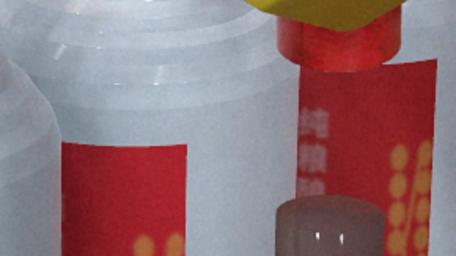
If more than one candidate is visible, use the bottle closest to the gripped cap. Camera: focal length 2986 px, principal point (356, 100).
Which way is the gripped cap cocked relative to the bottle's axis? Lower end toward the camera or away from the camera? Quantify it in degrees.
away, 8.1 degrees

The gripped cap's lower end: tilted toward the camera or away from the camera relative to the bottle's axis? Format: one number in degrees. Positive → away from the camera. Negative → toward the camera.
8.1
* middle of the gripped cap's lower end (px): (338, 46)
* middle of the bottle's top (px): (330, 214)
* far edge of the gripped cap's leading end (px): (339, 19)
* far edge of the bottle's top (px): (331, 194)
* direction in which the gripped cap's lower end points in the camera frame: [-0.01, 0.89, 0.45]
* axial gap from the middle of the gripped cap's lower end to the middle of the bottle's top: 30 mm
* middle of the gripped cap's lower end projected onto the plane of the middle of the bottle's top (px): (332, 213)
